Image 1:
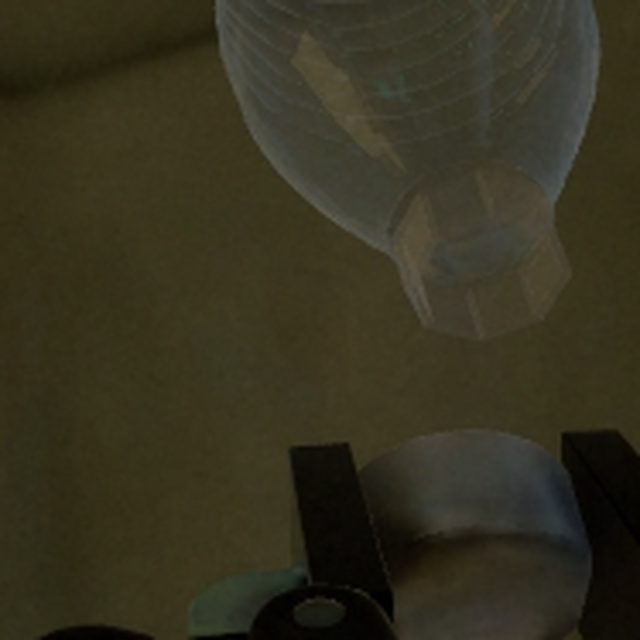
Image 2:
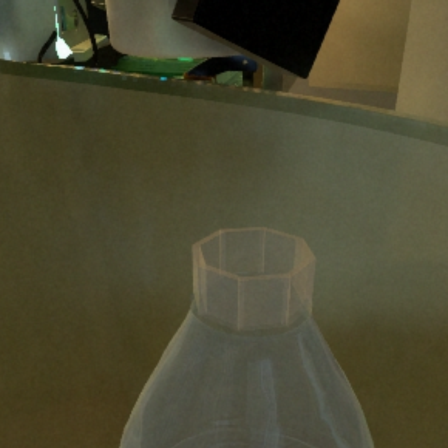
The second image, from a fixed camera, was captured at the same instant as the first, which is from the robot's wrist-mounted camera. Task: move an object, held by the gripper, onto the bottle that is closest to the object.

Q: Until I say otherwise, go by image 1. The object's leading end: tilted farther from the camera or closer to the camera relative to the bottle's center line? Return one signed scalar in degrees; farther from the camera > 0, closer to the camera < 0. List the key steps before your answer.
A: Leading end at [454, 503]
10 mm back along its center line: [468, 573]
If it were straight, that would be at [471, 572]
The difference has a component of 1.1 px farther from the camera
At about 5.43 px/mm, that's 1.1 / 5.43 = 0.2 mm
Its tail end leans asin(0.2 / 10) = 1° that way, so its leading end points closer to the camera
=> -1
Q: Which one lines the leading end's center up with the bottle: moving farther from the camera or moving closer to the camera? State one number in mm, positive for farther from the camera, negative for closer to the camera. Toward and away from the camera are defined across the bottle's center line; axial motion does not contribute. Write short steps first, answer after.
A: Image 1: leading end at [454, 503], bottle at [487, 280]
Image 2: leading end at [197, 46], bottle at [252, 251]
Let g be the gap along the axis, d the offset away from image 1's camera, and s the offset to the right in image 1
s ≈ -11.9 mm
In image 1 it looks 24.1 mm out along the axis: 0.68 g + 0.73 d + 0.03 s = 24.1
In image 2 it looks 33.3 mm out along the axis: 0.9 g - 0.34 d - 0.28 s = 33.3
Solving: g = 34.0 mm, d = 1.8 mm
=> -1.8
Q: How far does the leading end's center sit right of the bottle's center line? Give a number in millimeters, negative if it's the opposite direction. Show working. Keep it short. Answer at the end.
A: Leading end at [454, 503], bottle at [487, 280]
Gap along the axis ≈ 34.0 mm
Pushed straight on, it lands at [405, 312]
Its miss has a component of 87.6 px left
Scale that way ≈ 7.37 px/mm
Offset = 87.6 / 7.37 = 11.9 mm
=> -11.9
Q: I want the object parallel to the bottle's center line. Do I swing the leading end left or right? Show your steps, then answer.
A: Leading end at [454, 503]
10 mm back along its center line: [468, 573]
If it were straight, that would be at [471, 572]
The difference has a component of 3.2 px left
At about 8.88 px/mm, that's 3.2 / 8.88 = 0.4 mm
Its tail end leans asin(0.4 / 10) = 2° that way, so its leading end points right
=> Left
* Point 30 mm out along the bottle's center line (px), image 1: [541, 444]
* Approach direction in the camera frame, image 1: [-0.07, -0.61, 0.79]
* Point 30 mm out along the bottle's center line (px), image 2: [258, 80]
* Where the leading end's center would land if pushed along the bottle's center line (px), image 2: [200, 235]
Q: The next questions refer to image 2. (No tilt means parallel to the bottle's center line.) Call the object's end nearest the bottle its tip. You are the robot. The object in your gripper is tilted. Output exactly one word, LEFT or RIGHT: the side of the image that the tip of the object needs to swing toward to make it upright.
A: LEFT
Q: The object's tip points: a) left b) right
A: b
